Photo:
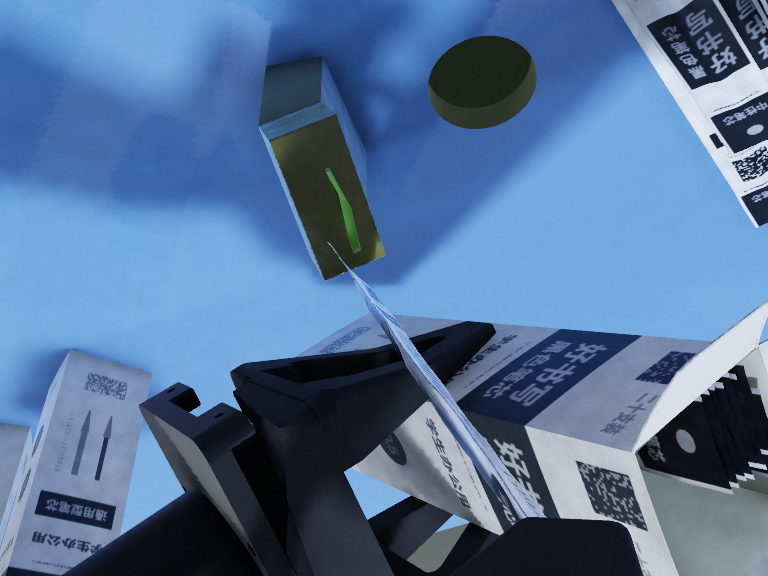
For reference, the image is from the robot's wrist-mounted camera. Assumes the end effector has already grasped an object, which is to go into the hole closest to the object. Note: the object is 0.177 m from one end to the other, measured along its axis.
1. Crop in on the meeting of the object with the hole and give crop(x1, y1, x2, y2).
crop(160, 110, 490, 440)
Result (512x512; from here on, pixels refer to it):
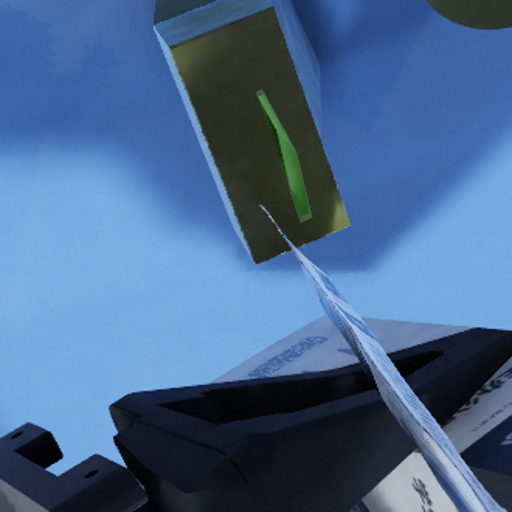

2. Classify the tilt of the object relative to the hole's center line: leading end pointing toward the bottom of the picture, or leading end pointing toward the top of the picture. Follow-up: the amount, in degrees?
Down, 3°

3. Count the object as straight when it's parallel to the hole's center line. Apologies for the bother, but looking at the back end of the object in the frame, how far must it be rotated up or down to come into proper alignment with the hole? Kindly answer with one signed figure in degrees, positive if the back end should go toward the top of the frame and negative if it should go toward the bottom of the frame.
-3°

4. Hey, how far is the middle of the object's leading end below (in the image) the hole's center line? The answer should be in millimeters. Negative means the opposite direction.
19.3

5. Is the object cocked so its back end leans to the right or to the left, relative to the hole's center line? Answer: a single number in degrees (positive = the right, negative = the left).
-1
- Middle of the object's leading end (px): [293, 249]
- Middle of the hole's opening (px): [287, 155]
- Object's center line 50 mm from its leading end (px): [350, 328]
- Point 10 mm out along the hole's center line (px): [298, 167]

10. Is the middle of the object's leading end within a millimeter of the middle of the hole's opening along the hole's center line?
No
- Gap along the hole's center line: 5.1 mm
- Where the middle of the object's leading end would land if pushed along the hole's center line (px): [287, 241]
